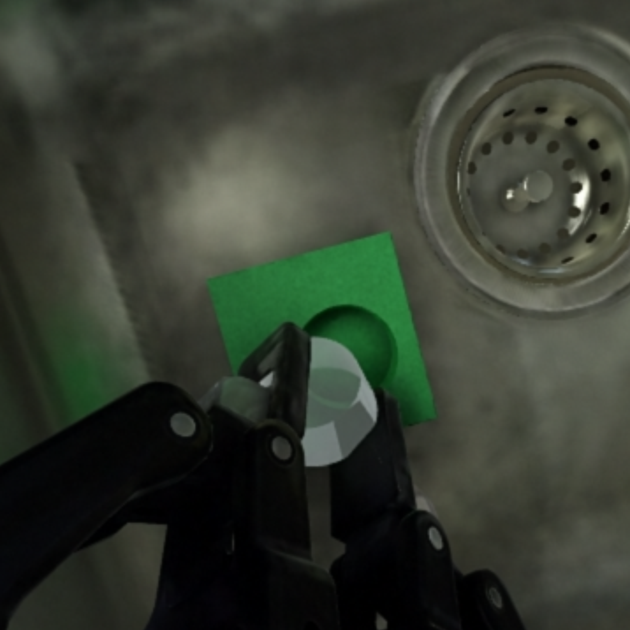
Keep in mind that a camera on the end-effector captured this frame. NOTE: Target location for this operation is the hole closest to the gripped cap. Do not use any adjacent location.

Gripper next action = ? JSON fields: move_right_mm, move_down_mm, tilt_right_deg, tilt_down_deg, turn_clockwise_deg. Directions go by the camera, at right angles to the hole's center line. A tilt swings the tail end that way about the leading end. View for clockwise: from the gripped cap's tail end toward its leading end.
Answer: {"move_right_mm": 12.2, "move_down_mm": -5.6, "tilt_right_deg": -8, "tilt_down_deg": -21, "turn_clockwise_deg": 0}
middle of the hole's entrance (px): [346, 357]
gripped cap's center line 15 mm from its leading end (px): [318, 414]
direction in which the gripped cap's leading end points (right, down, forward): [-0.21, -0.41, 0.89]
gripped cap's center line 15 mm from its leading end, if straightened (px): [311, 394]
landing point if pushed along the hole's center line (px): [308, 375]
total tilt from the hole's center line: 22°
